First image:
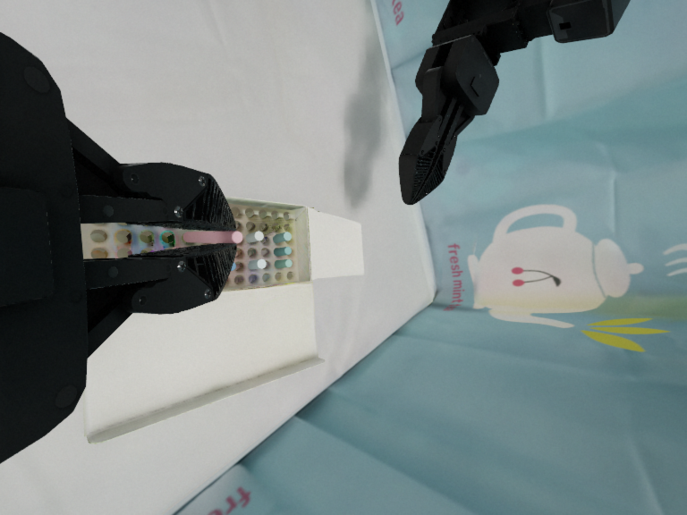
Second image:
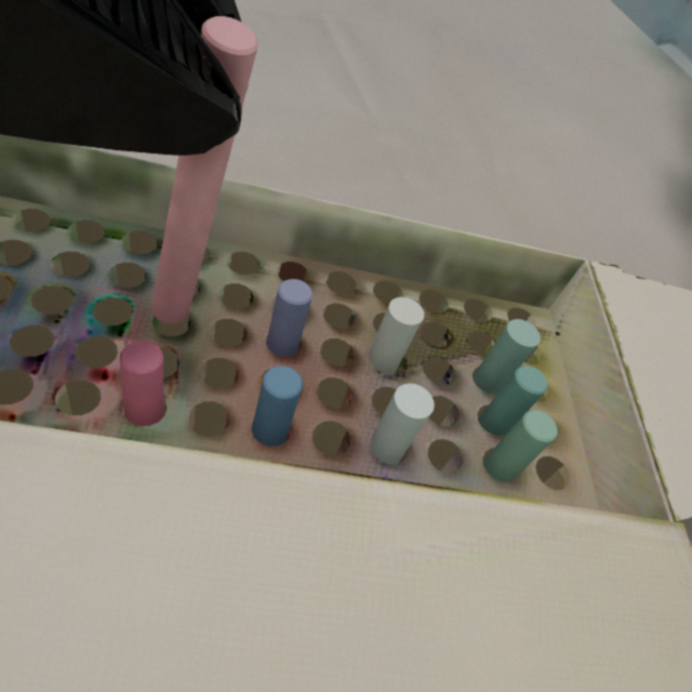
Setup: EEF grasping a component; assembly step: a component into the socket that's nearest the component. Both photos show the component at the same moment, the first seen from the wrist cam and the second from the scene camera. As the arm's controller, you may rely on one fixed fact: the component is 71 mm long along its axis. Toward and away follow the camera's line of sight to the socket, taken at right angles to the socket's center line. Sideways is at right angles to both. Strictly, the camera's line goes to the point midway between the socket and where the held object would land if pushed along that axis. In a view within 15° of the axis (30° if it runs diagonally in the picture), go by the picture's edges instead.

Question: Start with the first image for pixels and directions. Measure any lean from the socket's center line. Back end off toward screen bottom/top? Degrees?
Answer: Toward screen bottom, 9.1°

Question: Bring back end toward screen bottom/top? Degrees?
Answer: Toward screen top, 9.1°

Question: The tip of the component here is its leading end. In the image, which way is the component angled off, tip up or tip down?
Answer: Tip up

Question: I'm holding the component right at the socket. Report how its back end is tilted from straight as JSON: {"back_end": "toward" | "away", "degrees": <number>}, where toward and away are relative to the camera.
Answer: {"back_end": "away", "degrees": 4.3}

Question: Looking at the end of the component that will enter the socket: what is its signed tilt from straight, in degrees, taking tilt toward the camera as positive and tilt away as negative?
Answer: 4.3°

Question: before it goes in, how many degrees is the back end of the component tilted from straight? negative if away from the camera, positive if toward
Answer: -4.3°
